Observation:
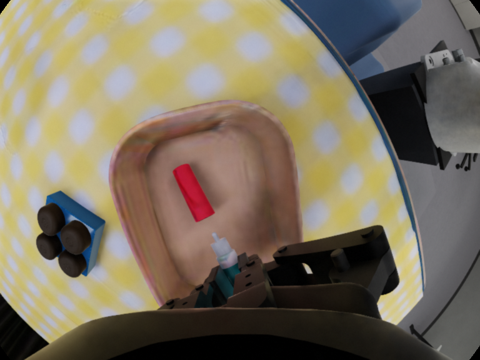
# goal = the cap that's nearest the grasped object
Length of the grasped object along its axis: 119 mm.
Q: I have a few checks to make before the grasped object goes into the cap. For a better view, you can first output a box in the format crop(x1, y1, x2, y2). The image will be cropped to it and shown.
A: crop(180, 200, 280, 300)
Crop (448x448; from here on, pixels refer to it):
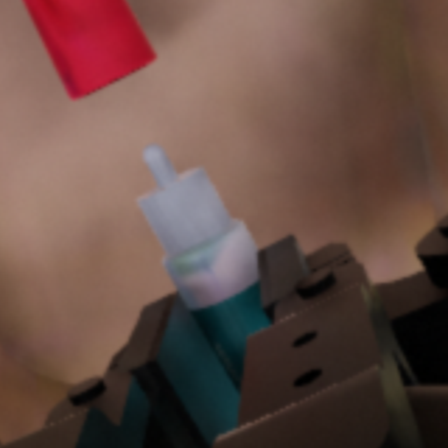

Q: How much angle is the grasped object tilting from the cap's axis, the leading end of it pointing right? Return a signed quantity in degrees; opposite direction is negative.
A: 0

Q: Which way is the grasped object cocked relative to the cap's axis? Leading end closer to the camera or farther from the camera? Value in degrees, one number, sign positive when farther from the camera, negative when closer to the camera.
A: 1

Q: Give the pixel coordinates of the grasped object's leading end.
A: (148, 144)

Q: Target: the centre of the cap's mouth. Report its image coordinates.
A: (115, 80)

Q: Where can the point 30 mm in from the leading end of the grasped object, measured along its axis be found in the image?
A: (234, 300)

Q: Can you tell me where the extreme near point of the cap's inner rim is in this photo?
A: (114, 79)

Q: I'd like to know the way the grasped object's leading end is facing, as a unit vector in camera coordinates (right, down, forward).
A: [-0.47, -0.87, 0.13]

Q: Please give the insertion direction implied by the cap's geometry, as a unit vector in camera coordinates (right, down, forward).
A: [-0.47, -0.87, 0.11]

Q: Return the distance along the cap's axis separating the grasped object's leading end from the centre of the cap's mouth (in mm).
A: 12 mm

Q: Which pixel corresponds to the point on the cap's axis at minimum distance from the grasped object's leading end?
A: (149, 144)

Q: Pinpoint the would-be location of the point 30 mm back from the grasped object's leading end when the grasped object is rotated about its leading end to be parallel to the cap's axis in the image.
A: (235, 299)

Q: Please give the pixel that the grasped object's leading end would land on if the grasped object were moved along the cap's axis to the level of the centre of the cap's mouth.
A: (114, 80)
